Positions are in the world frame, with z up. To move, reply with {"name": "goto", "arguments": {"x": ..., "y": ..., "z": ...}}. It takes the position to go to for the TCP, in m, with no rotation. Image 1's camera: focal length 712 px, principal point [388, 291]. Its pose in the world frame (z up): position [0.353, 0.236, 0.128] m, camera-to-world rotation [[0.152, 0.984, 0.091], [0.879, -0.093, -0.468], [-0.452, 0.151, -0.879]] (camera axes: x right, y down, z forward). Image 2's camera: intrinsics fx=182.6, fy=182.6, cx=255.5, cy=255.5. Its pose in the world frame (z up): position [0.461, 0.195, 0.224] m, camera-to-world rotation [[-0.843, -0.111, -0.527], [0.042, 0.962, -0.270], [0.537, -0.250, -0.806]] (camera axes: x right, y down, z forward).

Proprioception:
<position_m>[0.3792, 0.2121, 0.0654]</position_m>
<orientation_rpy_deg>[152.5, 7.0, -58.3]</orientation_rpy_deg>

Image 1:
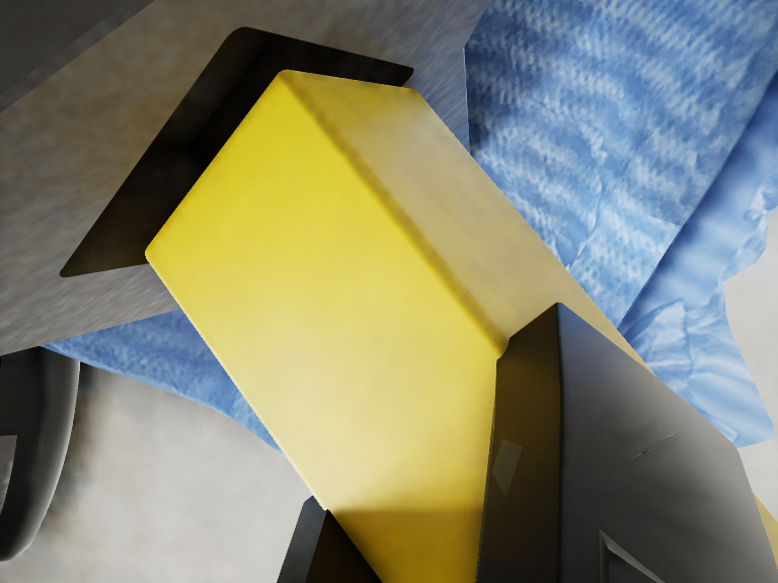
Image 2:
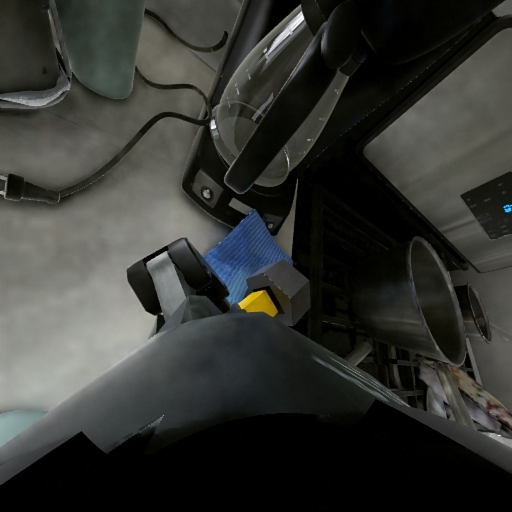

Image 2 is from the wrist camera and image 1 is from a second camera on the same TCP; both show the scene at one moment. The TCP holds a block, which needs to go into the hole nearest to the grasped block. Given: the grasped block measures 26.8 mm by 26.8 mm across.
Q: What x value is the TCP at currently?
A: 0.3792

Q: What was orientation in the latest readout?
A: [152.5, 7.0, -58.3]
